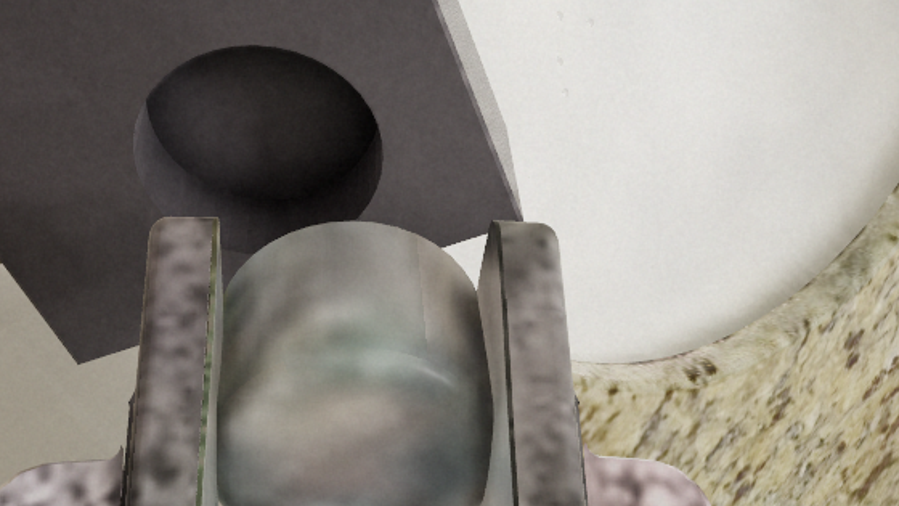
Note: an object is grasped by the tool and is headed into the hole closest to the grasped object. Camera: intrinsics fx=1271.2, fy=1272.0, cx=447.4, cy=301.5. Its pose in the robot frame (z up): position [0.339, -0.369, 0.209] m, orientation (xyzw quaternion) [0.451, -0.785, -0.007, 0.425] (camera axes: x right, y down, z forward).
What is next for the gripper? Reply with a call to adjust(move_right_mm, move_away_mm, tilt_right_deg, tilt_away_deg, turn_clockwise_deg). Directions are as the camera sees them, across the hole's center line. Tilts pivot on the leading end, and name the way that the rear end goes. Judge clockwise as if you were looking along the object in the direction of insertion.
adjust(-12.2, -1.2, 0, 3, 0)
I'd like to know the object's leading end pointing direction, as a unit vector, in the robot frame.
[-0.10, -0.60, -0.79]
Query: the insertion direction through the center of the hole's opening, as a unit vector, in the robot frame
[-0.06, -0.62, -0.78]
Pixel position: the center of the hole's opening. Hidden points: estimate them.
(259, 156)
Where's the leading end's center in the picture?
(351, 332)
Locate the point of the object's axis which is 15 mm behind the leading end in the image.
(353, 420)
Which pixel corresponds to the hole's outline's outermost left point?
(133, 149)
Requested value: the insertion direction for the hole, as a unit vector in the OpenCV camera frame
[-0.06, -0.64, 0.77]
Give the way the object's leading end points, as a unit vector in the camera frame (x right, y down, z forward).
[-0.07, -0.60, 0.80]
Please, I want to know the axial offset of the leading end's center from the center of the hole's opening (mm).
34 mm
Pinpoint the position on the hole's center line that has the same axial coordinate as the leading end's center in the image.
(244, 320)
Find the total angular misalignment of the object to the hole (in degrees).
3 degrees
